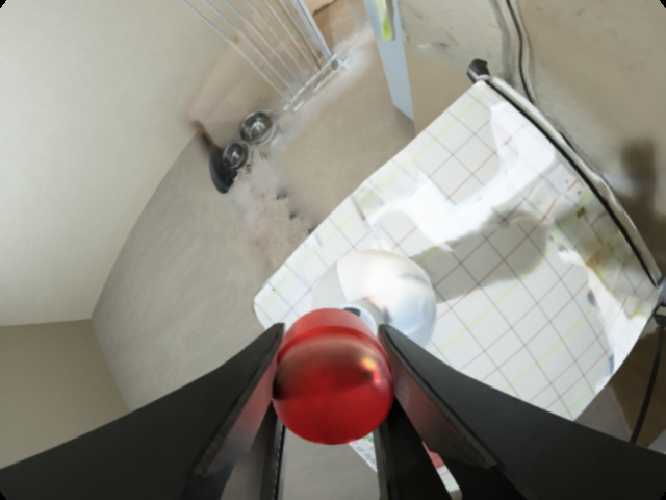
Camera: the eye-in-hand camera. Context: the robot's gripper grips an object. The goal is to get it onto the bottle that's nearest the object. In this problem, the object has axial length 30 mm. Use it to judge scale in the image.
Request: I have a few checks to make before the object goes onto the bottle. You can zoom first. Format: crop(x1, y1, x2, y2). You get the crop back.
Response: crop(210, 190, 490, 470)
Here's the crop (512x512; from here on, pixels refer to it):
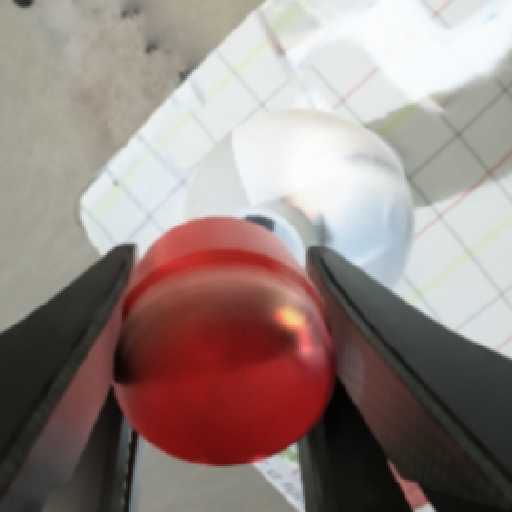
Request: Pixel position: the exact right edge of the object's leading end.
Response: (303, 293)
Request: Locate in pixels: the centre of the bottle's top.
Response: (255, 257)
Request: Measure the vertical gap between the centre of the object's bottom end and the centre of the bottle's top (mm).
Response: 31 mm
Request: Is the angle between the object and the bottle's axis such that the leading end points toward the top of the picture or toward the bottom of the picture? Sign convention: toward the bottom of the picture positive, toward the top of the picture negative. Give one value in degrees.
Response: -3
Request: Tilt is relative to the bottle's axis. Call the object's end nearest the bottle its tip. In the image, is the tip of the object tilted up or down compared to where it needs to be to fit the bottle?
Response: up
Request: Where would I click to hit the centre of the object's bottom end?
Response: (218, 297)
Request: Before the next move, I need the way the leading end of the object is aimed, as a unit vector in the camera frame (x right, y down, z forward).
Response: [-0.04, 0.01, 1.00]
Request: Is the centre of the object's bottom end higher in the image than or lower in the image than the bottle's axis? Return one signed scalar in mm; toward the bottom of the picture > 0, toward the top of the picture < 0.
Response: 0
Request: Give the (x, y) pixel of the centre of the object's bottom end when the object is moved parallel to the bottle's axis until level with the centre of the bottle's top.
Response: (268, 257)
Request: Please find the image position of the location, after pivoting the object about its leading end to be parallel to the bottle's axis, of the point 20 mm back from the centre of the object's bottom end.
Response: (164, 339)
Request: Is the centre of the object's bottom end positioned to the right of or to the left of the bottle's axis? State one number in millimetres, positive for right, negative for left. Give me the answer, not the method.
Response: 3
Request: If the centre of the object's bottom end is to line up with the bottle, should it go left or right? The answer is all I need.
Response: Left
